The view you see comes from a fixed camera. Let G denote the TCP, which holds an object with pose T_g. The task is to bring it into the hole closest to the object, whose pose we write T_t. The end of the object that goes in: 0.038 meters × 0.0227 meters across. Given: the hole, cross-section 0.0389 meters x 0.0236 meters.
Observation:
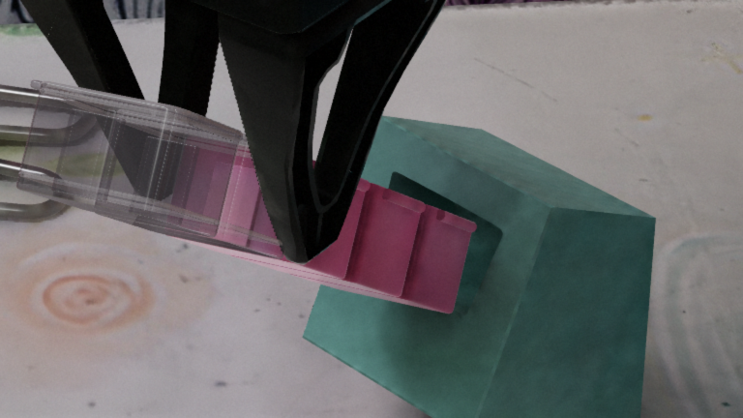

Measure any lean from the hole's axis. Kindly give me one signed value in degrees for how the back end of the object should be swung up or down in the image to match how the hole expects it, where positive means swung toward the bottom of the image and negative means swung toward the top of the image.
+7°
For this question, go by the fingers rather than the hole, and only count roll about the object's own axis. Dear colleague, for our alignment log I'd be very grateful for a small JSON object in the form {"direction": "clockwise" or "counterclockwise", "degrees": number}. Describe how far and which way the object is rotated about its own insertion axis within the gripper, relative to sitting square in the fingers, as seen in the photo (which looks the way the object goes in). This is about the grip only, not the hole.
{"direction": "counterclockwise", "degrees": 9}
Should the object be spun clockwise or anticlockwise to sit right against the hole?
clockwise
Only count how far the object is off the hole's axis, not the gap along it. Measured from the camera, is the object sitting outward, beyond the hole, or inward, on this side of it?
Inward
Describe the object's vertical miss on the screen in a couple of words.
Too far down
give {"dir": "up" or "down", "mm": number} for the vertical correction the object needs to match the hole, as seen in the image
{"dir": "up", "mm": 4}
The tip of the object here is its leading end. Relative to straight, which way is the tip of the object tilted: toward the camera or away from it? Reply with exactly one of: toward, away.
away
